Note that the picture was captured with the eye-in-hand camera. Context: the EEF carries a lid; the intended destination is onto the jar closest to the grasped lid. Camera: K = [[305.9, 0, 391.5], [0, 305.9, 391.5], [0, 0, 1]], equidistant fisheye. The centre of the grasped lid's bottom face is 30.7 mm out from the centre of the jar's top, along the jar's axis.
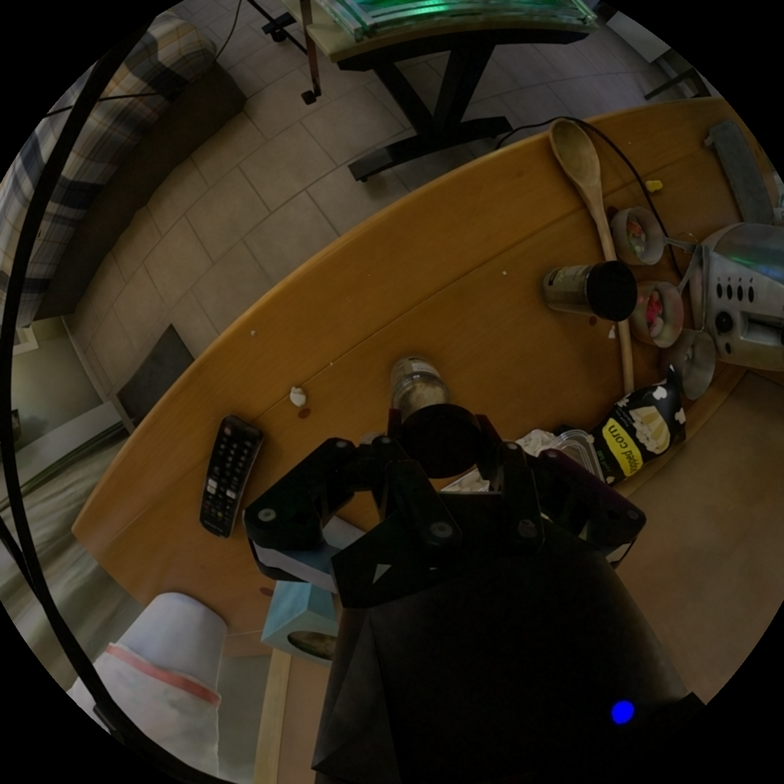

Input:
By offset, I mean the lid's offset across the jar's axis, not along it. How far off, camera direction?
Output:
4 mm too far from the camera.
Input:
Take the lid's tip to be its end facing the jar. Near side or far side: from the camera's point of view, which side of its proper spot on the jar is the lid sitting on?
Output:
Far side
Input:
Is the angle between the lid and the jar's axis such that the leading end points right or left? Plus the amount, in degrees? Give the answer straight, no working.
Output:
right, 7 degrees
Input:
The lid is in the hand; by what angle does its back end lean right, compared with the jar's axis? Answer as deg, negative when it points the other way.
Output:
-7
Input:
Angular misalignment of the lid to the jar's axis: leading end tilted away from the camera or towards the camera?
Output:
towards
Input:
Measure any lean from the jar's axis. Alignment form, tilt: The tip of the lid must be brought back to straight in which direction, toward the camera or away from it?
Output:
The tip must be brought back 13° away from the camera.
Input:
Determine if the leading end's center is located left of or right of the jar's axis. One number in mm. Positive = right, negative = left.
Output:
4
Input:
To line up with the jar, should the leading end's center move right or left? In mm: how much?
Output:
left, 4 mm
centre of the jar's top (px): [423, 411]
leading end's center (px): [439, 437]
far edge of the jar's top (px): [431, 435]
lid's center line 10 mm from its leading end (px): [441, 450]
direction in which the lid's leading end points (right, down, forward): [0.03, -0.54, 0.84]
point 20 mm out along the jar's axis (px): [427, 424]
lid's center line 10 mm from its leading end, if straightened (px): [443, 445]
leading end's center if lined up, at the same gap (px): [429, 432]
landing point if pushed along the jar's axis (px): [432, 415]
